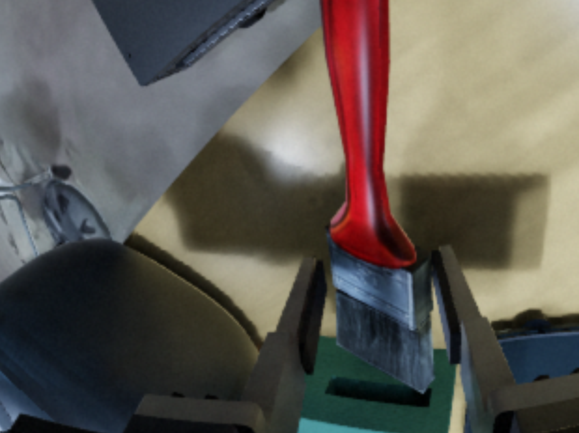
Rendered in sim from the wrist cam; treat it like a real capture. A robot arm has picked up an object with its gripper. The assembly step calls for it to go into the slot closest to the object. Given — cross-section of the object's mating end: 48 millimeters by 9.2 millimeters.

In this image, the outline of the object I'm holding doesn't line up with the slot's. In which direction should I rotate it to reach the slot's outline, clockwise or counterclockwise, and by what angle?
Counterclockwise, 25°.

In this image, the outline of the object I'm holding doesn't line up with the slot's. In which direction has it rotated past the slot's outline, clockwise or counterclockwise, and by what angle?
Clockwise, 25°.

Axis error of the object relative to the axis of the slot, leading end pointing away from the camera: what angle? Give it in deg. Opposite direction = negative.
+5

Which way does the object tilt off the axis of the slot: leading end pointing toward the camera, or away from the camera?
away
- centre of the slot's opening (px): [378, 392]
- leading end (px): [383, 361]
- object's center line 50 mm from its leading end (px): [375, 284]
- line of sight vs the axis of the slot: 36 deg
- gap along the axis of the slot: 23 mm
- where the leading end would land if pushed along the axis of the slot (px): [385, 391]
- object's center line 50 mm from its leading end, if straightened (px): [376, 276]
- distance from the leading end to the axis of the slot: 4 mm
